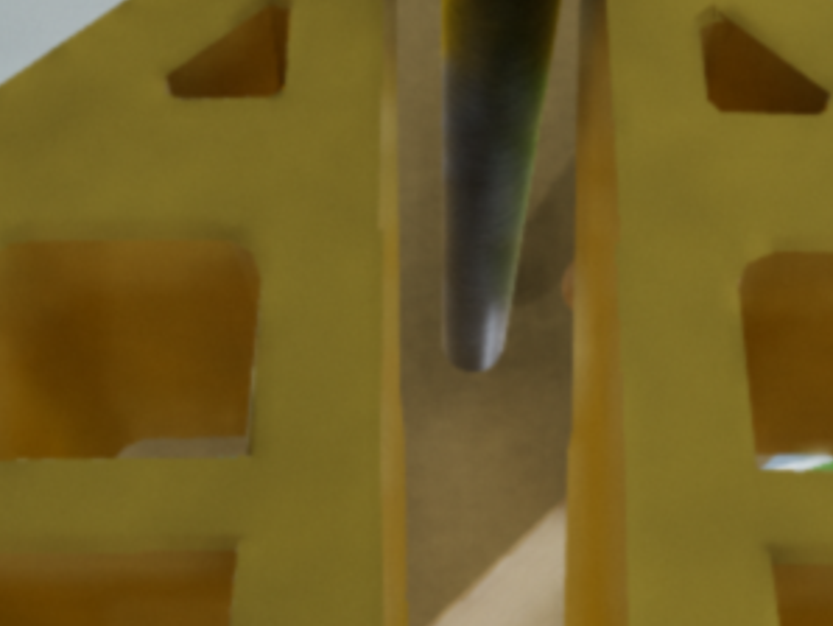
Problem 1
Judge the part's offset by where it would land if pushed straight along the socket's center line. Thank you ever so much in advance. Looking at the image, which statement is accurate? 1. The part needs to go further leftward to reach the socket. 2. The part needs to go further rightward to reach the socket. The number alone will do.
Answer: 2
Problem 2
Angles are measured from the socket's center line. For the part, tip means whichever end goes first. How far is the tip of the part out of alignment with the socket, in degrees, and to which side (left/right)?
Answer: 8 degrees, left
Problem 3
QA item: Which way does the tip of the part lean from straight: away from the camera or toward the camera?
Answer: The tip leans 4° away from the camera.
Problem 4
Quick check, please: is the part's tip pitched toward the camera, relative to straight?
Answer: No
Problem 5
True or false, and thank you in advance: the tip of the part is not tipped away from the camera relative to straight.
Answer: False
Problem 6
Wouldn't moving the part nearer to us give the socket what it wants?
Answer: No
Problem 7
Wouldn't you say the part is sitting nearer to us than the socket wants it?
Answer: Yes
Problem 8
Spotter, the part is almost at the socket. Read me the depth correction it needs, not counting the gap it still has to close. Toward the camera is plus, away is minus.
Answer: -2 mm
